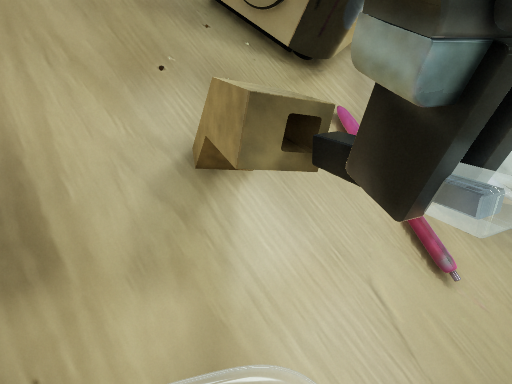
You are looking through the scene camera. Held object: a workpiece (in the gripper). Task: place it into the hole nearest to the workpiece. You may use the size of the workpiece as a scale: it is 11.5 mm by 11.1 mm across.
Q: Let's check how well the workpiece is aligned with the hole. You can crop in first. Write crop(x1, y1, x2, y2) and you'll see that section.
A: crop(260, 50, 400, 190)
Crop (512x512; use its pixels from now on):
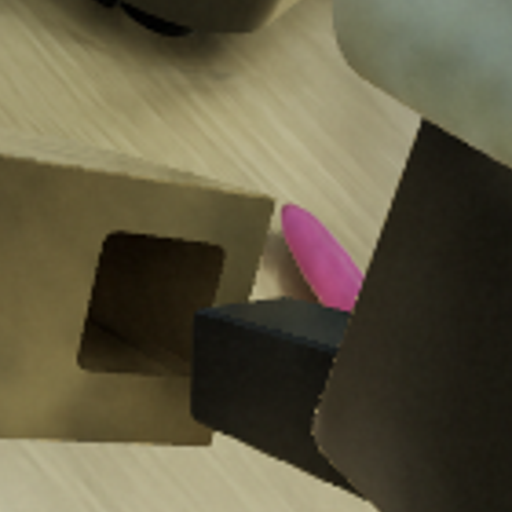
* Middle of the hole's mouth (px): (151, 307)
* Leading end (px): (236, 357)
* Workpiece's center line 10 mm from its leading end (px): (301, 379)
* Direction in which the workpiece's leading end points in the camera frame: [-0.37, -0.33, 0.87]
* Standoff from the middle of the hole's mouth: 3 mm
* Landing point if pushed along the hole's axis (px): (222, 350)
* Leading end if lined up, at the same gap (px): (165, 314)
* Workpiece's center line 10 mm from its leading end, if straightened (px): (299, 390)
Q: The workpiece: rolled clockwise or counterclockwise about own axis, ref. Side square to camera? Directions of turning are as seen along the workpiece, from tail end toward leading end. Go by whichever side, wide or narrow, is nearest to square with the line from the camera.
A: Counterclockwise
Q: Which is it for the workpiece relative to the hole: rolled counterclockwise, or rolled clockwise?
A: Counterclockwise
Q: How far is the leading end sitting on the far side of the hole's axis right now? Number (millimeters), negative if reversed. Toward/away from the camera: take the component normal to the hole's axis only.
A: 10
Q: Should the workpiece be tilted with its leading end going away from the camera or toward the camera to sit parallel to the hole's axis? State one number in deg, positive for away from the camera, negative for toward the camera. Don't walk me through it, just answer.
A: -2
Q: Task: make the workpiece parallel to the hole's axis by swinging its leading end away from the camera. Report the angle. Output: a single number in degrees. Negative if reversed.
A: -2
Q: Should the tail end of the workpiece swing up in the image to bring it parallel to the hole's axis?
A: No
